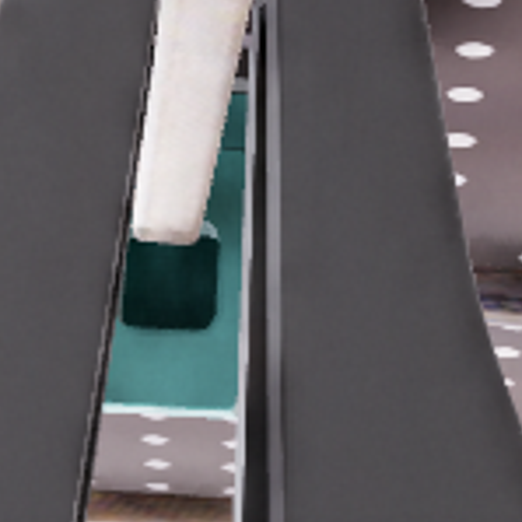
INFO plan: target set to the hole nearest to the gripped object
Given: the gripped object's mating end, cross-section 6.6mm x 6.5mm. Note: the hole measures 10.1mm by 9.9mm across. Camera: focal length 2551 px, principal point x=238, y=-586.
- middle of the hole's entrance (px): x=166, y=273
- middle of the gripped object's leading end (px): x=168, y=209
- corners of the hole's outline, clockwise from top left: x=118, y=215, x=220, y=220, x=214, y=332, x=110, y=326
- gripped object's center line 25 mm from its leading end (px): x=174, y=155
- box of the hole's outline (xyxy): [110, 215, 220, 332]
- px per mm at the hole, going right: 10.5
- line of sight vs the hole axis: 5 degrees
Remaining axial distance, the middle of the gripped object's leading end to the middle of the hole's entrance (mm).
Can't tell exactly from nearly end-on: about 0 to 8 mm. A side view would help.
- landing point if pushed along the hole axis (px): x=168, y=210
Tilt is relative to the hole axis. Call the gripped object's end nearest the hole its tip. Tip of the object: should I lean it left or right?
Right.
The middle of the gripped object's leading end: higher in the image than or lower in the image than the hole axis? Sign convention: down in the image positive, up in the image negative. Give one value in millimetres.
-5.7
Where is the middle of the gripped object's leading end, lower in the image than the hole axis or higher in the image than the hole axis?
higher
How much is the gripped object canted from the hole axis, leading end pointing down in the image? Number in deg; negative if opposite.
5
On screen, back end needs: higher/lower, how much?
Lower, 5°
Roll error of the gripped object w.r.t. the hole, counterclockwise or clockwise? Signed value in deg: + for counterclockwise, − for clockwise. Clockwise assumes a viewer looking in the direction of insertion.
-2
